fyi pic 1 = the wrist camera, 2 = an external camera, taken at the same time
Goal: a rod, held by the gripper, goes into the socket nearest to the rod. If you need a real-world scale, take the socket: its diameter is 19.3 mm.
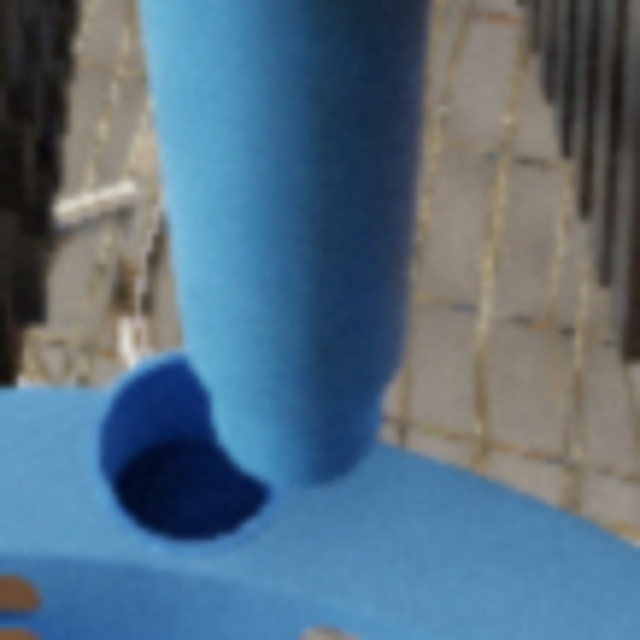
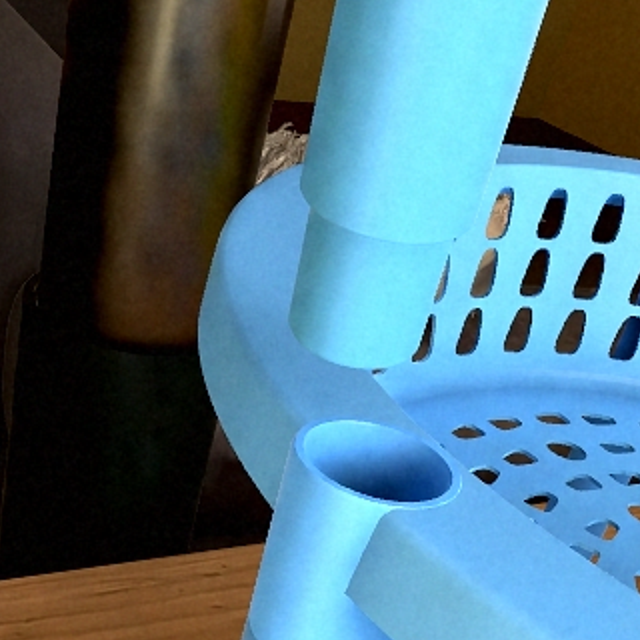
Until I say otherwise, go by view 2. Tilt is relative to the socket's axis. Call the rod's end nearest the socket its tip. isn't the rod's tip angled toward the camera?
no
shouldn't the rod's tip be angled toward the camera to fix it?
yes
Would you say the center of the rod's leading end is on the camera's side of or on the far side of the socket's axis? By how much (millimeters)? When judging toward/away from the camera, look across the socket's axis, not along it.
6.7 mm to the far side
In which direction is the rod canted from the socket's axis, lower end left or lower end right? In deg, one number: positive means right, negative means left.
1
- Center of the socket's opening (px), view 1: (192, 449)
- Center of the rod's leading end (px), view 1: (297, 410)
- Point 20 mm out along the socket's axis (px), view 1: (197, 386)
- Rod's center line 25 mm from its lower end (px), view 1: (294, 288)
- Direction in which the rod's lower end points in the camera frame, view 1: [0.06, 0.64, 0.76]
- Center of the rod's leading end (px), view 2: (352, 332)
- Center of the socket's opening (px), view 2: (377, 459)
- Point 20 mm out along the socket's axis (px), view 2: (423, 318)
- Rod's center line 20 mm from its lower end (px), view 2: (391, 186)
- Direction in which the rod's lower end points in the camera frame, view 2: [-0.12, 0.72, 0.68]
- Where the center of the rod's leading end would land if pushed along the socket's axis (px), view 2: (327, 420)
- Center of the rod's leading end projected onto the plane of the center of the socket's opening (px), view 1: (288, 450)
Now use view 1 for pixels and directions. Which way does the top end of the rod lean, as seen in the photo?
Left
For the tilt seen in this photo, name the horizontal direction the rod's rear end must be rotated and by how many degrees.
Right, 6°
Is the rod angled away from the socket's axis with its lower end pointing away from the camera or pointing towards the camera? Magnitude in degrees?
6° towards
